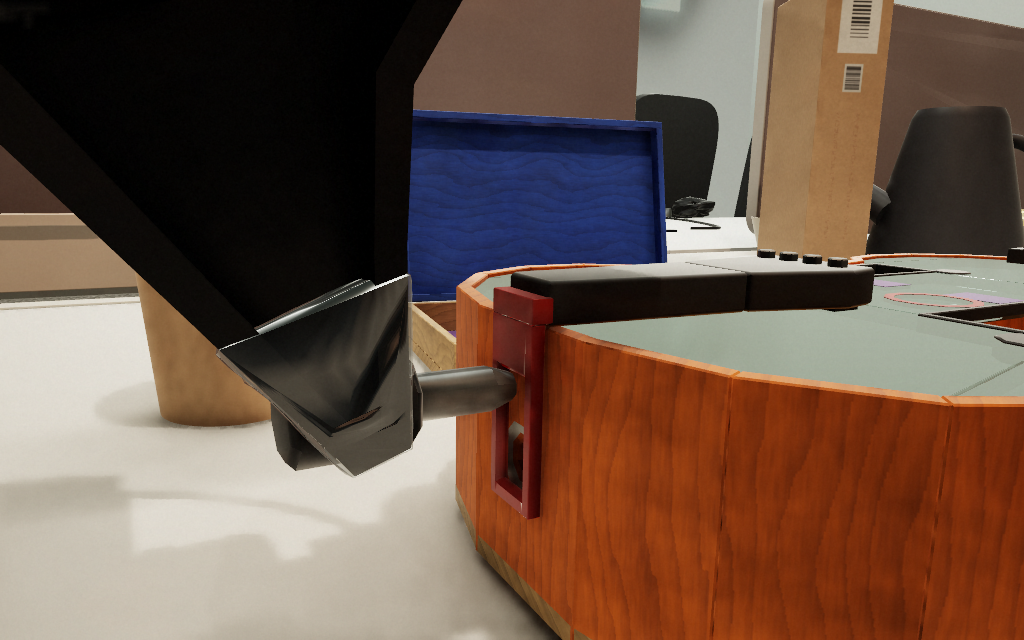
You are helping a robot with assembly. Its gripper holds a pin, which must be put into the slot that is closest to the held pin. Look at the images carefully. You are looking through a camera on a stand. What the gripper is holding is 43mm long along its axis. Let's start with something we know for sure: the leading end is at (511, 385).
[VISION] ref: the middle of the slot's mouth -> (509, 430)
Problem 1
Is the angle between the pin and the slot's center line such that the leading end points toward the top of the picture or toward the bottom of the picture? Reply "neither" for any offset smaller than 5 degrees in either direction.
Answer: neither
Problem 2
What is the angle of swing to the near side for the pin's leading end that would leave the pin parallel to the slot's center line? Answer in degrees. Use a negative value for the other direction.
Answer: 1
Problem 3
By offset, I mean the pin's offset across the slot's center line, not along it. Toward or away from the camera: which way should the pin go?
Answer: Away from the camera
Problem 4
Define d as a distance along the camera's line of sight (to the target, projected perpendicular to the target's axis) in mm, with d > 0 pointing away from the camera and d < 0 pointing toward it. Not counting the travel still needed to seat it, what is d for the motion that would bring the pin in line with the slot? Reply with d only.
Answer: 7.1
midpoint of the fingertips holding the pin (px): (356, 452)
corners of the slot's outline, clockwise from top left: (498, 364), (523, 377), (521, 497), (496, 478)
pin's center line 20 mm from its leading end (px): (412, 398)
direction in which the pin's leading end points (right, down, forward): [0.87, -0.07, 0.49]
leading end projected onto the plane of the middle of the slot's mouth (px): (519, 384)
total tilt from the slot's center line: 1 degree
